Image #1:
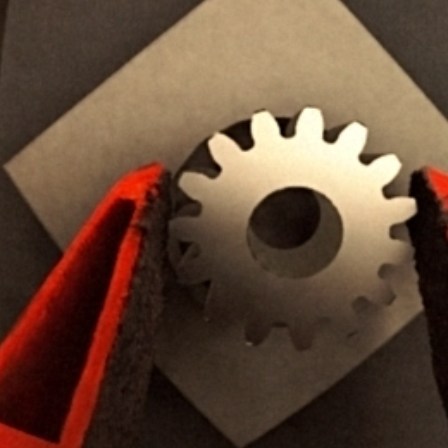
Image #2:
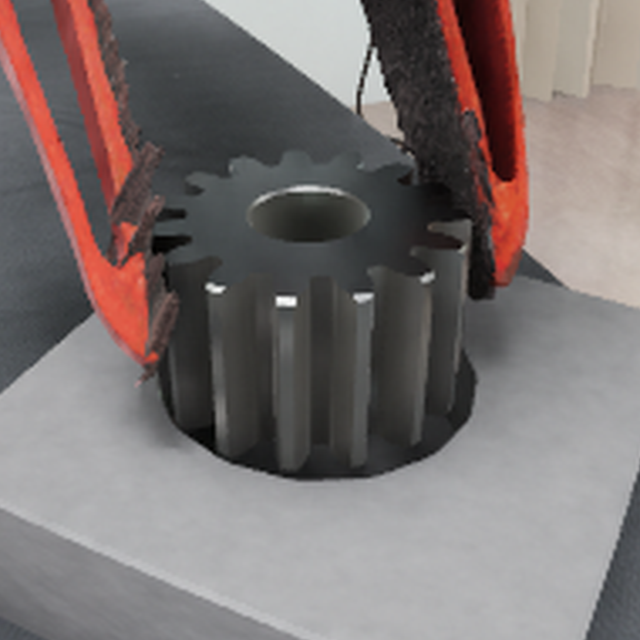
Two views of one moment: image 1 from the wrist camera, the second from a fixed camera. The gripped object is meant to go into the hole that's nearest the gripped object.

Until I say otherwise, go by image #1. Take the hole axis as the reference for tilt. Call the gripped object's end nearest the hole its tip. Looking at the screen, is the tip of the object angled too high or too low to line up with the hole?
Too high

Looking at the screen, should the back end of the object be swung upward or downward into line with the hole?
upward

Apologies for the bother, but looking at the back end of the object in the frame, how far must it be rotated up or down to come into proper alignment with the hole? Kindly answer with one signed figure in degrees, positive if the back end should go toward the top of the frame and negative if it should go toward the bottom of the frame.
+2°

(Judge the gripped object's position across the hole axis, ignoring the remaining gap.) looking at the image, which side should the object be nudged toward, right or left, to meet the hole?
left

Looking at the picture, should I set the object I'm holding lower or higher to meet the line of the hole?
lower
